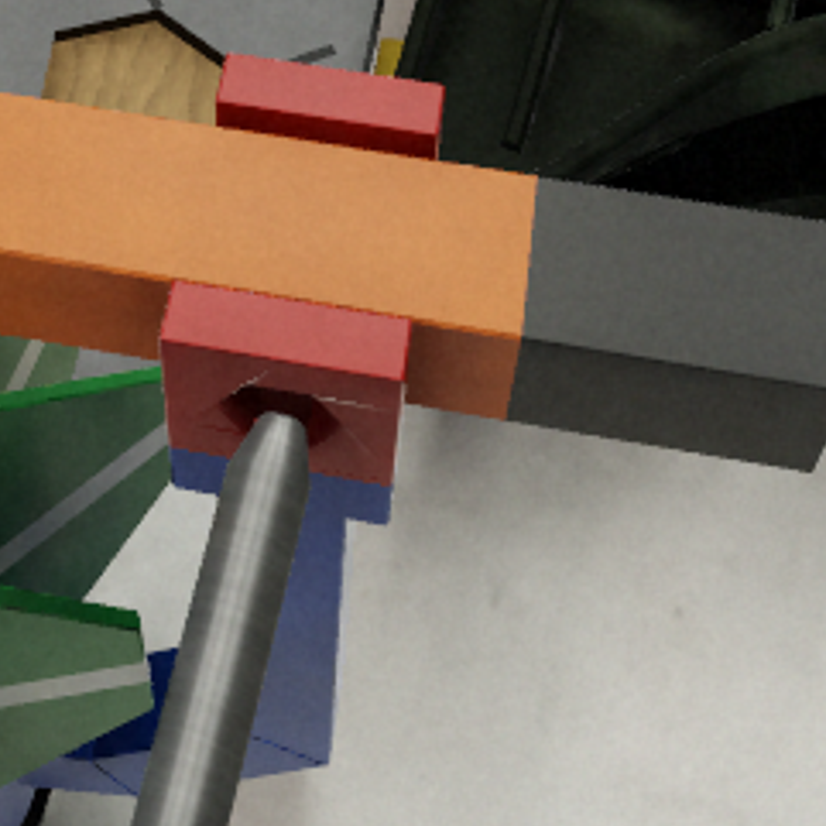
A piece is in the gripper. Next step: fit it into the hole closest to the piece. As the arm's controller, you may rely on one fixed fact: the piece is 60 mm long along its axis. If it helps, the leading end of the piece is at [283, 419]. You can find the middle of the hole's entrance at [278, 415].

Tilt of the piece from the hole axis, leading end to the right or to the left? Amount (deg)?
4° right

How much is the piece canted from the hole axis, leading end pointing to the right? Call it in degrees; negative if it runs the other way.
4

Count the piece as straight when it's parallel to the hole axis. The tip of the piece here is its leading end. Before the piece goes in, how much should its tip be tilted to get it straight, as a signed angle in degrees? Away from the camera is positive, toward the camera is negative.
+9°

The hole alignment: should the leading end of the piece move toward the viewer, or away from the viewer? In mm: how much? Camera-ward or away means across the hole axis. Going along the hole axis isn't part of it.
7.8 mm away

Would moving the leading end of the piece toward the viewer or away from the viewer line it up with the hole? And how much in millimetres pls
7.8 mm away
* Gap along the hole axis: 3.7 mm
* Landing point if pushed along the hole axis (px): [292, 371]
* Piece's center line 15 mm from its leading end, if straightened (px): [243, 637]
